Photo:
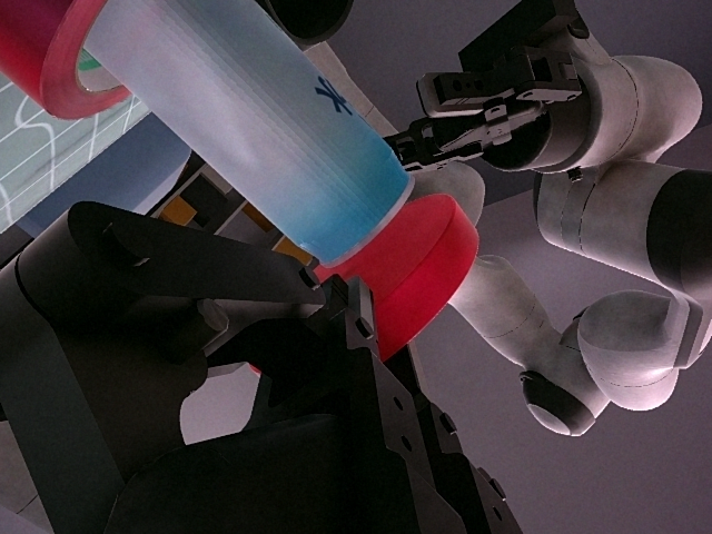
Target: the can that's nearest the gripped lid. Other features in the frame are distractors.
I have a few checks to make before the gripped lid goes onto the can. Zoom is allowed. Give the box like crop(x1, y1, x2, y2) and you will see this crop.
crop(170, 70, 550, 450)
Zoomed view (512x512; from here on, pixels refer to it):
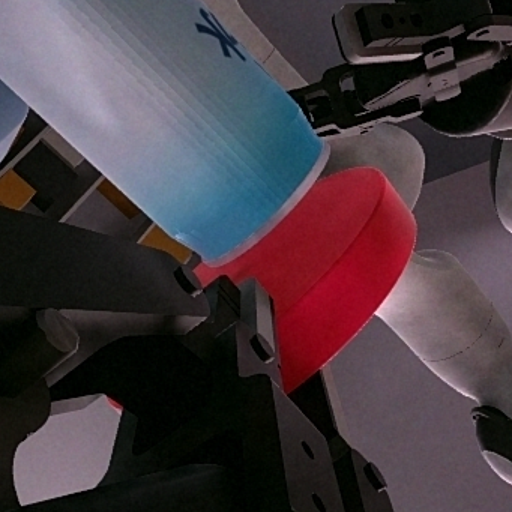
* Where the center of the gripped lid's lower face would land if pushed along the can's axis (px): (222, 261)
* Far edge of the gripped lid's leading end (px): (218, 247)
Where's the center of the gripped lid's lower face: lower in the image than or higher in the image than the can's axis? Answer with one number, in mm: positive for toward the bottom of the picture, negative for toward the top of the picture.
20
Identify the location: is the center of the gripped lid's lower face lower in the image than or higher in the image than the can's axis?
Lower
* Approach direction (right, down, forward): [-0.70, -0.66, -0.27]
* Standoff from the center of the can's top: 6 mm
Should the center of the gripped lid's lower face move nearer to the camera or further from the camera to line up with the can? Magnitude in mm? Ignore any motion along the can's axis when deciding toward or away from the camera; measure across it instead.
Further, 10 mm
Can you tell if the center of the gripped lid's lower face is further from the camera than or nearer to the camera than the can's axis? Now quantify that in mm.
Nearer, 10 mm
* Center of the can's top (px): (266, 204)
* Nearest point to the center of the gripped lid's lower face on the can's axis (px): (280, 219)
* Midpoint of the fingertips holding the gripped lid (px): (255, 357)
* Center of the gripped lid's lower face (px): (237, 276)
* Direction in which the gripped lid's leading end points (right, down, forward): [-0.62, -0.74, -0.25]
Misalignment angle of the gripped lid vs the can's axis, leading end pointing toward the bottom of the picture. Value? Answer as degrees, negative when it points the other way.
-6
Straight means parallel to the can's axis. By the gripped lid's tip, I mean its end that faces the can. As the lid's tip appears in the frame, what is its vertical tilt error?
Tip tilted up
